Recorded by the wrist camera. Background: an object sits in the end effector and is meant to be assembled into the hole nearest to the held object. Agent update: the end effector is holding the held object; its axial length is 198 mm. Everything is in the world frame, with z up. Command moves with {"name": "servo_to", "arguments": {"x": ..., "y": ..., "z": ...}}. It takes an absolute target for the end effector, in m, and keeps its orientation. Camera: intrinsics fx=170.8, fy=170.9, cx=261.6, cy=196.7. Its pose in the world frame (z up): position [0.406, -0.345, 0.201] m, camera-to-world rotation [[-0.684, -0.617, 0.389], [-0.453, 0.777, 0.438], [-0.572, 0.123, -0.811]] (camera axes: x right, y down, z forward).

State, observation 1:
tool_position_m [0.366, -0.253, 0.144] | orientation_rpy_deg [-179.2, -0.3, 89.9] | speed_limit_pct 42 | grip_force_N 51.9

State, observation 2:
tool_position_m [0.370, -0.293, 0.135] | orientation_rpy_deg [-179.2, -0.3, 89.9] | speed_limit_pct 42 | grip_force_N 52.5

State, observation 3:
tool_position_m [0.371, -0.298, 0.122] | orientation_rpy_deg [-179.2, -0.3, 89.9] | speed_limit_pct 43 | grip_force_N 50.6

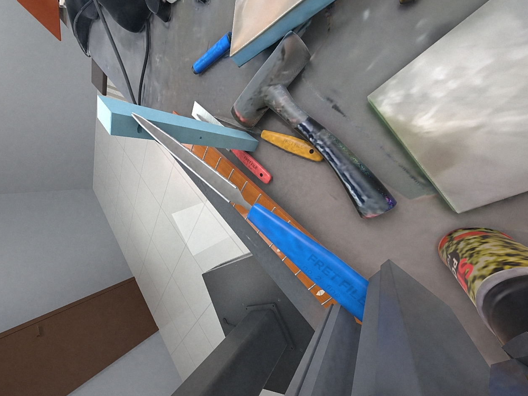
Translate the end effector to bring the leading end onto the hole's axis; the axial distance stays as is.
{"name": "servo_to", "arguments": {"x": 0.371, "y": -0.289, "z": 0.116}}
